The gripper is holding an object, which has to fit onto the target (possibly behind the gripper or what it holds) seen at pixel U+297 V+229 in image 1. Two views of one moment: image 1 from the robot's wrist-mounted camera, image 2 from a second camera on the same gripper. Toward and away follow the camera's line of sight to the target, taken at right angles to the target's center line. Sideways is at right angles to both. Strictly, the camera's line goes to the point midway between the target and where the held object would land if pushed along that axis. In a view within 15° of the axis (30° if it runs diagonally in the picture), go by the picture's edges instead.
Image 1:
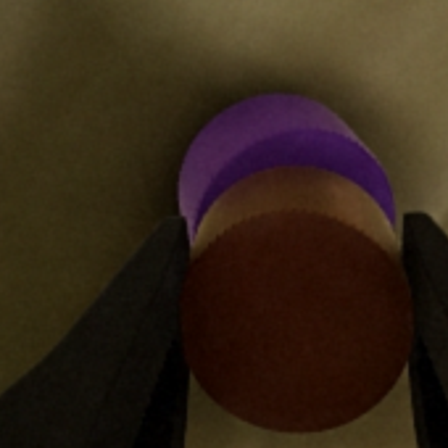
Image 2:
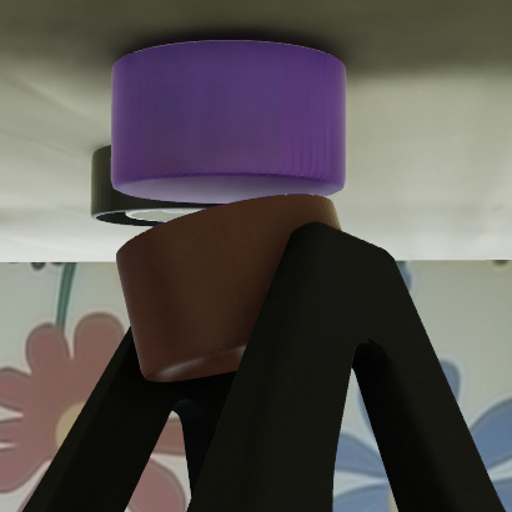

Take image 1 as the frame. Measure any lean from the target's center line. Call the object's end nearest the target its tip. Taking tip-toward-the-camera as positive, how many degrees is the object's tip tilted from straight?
-11 degrees
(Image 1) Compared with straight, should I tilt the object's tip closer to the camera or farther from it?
Closer to the camera.
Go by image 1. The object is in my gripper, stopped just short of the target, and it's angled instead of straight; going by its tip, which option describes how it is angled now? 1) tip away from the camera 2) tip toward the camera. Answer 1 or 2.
1
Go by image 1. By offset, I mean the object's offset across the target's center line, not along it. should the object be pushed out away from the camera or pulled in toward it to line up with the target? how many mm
pulled in toward the camera, 1.2 mm
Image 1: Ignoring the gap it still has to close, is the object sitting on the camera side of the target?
No
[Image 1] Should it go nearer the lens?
Yes
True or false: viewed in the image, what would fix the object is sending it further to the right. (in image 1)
True
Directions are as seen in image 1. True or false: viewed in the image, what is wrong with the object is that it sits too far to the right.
False
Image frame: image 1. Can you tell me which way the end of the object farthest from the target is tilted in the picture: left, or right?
Left
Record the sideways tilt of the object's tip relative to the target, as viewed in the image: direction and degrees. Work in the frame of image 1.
Right, 12°
